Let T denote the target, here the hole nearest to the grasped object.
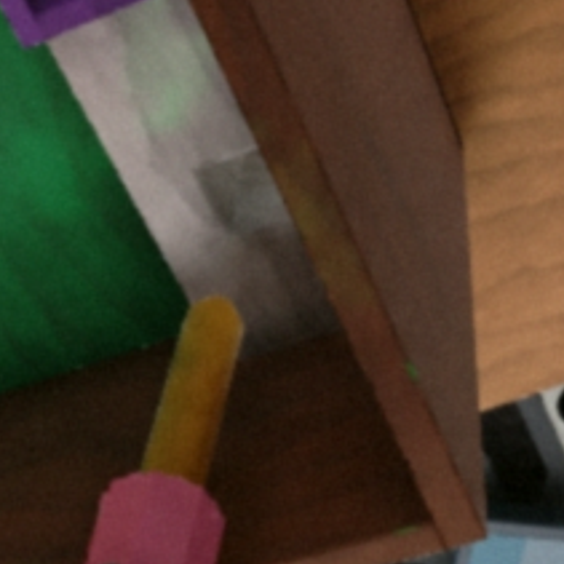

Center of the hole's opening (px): [248, 190]
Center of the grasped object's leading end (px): [219, 305]
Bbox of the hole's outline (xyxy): [195, 143, 299, 235]
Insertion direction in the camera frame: [0.06, -0.69, 0.72]

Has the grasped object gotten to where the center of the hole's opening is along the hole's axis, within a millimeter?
No
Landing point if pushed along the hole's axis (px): [225, 265]

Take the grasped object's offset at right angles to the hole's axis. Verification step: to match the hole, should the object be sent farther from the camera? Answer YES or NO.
NO

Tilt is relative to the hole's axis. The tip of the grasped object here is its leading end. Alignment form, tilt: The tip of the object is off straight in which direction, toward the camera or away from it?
The tip is off straight by 7.5° toward the camera.

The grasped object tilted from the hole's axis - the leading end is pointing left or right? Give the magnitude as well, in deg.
4.2° right

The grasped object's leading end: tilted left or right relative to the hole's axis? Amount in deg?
4.2° right
